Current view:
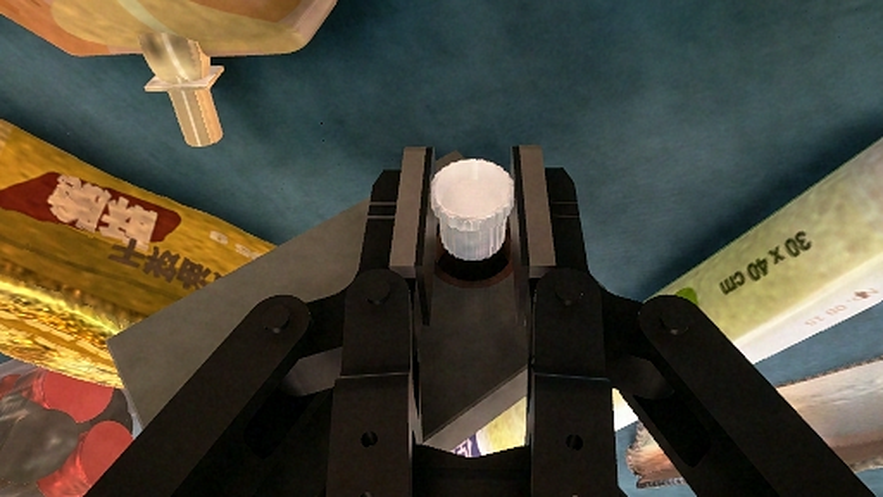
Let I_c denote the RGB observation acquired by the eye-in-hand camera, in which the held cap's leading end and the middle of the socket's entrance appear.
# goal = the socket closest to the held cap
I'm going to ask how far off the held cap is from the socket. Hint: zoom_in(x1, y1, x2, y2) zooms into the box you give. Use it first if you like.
zoom_in(360, 170, 550, 360)
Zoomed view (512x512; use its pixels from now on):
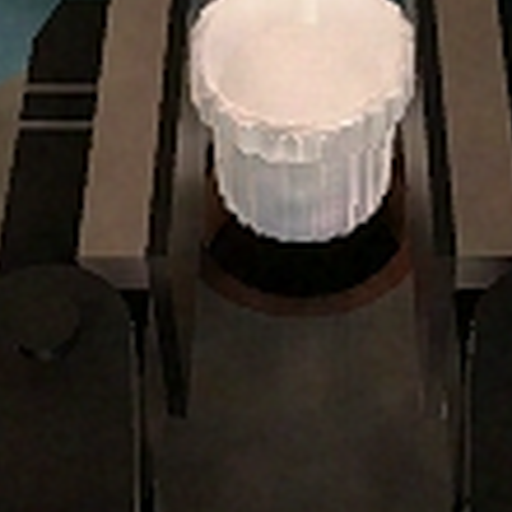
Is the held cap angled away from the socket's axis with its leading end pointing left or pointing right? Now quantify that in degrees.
0°
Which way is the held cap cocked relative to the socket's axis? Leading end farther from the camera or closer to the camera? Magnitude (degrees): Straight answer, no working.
0°
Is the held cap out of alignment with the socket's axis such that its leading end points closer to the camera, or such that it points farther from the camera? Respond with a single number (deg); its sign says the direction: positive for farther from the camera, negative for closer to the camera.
0
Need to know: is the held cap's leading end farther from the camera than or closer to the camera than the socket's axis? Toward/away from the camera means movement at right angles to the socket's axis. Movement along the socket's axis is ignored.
Closer
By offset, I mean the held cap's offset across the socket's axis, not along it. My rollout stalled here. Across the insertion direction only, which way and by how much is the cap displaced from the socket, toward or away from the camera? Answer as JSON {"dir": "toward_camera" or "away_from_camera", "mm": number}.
{"dir": "toward_camera", "mm": 4.9}
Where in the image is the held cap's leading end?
[303, 177]
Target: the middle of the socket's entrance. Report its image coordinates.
[302, 209]
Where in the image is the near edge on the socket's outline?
[303, 298]
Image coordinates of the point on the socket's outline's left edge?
[195, 211]
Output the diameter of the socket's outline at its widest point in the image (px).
214
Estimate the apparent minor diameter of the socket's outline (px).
170
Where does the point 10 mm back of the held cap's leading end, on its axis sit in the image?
[301, 105]
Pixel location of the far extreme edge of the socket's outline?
[301, 127]
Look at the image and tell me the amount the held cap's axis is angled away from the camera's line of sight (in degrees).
38
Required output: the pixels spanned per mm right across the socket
10.2
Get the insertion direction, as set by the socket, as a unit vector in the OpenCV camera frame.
[0.05, 0.61, 0.79]
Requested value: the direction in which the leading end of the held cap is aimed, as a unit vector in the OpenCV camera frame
[0.05, 0.61, 0.79]
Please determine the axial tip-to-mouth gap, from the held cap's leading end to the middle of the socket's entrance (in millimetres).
11.3
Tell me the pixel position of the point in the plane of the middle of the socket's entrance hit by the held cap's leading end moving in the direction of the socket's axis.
[304, 249]
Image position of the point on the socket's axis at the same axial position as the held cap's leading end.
[301, 136]
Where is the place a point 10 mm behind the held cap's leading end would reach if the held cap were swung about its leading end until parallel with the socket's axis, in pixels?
[302, 105]
